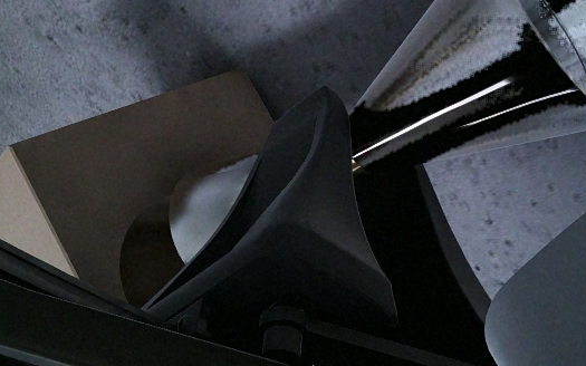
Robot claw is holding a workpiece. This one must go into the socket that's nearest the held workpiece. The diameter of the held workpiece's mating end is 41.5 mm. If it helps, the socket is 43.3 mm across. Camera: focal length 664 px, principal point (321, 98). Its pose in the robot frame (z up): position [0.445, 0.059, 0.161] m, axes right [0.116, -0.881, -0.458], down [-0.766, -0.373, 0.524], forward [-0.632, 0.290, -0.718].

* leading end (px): (230, 228)
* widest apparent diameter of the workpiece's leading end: 142 px
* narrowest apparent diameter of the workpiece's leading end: 107 px
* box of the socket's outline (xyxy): [119, 194, 259, 347]
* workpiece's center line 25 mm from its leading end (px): (284, 194)
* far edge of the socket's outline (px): (248, 234)
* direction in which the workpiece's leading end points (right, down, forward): [-0.66, 0.48, 0.57]
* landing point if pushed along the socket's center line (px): (221, 233)
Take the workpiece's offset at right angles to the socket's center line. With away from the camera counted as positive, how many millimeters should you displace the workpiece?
-13 mm
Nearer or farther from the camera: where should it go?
nearer
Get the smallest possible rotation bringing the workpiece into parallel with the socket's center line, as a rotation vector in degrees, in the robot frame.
[-5, -7, 2]
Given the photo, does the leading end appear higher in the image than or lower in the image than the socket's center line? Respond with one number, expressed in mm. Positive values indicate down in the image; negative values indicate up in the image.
-4
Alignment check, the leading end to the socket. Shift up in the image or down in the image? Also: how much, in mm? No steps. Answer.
4 mm down
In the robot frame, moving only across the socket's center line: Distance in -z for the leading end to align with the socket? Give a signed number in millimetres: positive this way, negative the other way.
-14
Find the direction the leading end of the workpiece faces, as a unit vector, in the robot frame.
[-0.81, 0.57, 0.15]
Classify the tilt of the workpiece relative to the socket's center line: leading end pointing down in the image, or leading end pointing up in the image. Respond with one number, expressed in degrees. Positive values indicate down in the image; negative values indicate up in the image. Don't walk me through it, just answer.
1
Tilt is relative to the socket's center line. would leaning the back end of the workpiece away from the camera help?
no
